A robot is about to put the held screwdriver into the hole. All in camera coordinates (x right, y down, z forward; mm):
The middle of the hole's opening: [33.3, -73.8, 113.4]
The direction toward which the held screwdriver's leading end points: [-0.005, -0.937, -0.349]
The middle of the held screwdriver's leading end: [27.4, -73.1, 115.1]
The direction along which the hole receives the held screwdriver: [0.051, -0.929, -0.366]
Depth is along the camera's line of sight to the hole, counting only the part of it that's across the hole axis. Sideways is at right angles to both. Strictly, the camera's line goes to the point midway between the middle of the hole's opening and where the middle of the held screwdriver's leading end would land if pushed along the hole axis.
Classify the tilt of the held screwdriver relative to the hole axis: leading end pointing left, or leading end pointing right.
left
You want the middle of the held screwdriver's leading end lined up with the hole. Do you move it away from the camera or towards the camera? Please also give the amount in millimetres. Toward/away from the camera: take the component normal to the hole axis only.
0.0 mm
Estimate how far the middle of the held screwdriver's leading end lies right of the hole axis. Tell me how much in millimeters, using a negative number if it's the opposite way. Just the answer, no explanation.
-6.0
